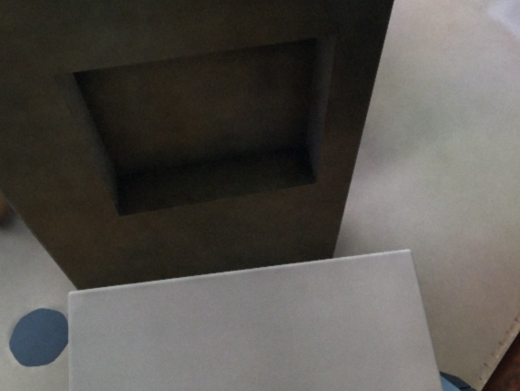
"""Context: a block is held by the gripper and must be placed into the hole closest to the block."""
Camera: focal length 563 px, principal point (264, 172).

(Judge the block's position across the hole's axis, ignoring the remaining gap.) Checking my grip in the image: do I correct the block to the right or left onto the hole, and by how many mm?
Left, 0.9 mm
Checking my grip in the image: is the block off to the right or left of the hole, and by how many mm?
Right, 0.9 mm
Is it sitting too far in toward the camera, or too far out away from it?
Too far out away from it
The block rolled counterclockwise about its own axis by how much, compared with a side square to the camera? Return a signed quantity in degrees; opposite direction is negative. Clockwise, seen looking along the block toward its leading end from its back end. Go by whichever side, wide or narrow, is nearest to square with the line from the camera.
-2
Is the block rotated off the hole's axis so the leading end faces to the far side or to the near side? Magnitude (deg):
Near side, 12 degrees
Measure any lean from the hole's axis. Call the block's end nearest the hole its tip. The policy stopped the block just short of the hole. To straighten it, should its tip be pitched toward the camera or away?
Its tip should be pitched away from the camera.
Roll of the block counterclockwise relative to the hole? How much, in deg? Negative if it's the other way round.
-2
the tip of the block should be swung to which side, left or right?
left
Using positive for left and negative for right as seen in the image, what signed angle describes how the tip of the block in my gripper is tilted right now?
-3°
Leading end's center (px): (241, 294)
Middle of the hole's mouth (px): (210, 140)
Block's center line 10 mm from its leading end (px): (247, 341)
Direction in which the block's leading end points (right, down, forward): [-0.13, -0.93, 0.34]
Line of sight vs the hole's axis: 54 degrees
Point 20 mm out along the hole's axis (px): (222, 208)
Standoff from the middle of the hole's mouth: 40.7 mm
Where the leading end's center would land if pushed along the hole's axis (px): (215, 145)
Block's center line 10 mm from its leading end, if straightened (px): (249, 339)
